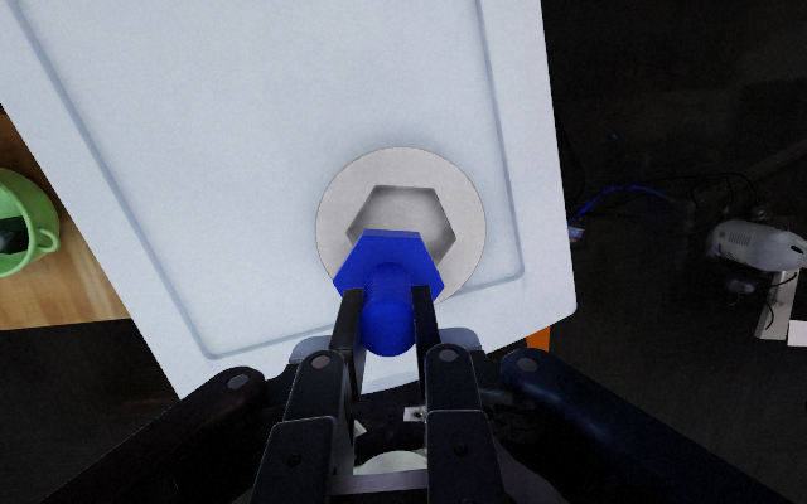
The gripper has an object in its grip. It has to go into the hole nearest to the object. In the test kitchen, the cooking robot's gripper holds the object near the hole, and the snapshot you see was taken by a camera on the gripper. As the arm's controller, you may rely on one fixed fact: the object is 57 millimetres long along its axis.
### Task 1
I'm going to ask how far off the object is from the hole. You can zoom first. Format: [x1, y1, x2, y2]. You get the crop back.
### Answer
[230, 120, 500, 390]
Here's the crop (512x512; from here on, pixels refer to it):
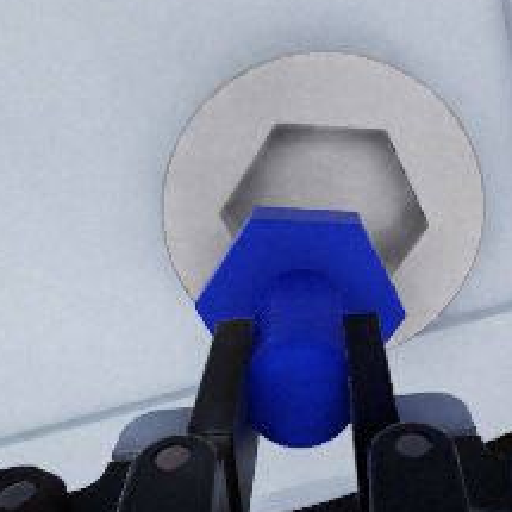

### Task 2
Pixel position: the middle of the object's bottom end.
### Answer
[301, 291]

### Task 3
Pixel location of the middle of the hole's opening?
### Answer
[324, 219]

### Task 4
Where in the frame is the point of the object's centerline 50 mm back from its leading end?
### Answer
[301, 386]

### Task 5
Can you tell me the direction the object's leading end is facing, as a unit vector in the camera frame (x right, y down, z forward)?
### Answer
[-0.04, -0.30, 0.95]

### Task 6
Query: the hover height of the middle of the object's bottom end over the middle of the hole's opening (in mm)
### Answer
11.3 mm

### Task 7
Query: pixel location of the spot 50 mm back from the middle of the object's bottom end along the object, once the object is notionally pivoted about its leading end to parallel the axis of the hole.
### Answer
[301, 389]

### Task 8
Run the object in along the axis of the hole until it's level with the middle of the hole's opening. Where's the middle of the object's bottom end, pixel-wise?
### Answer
[301, 276]

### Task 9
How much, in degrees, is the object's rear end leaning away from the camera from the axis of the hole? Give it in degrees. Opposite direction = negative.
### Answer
-1

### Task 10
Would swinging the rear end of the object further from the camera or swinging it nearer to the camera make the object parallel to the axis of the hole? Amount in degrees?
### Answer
Further, 1°

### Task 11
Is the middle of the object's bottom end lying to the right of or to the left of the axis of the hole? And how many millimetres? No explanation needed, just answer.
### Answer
Left, 7.3 mm

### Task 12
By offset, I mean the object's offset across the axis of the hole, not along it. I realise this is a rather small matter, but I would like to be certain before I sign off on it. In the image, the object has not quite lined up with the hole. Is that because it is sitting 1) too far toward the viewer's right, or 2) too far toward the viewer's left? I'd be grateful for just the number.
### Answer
2

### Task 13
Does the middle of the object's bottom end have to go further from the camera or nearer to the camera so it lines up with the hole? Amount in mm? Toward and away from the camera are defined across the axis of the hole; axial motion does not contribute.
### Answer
Nearer, 16.2 mm
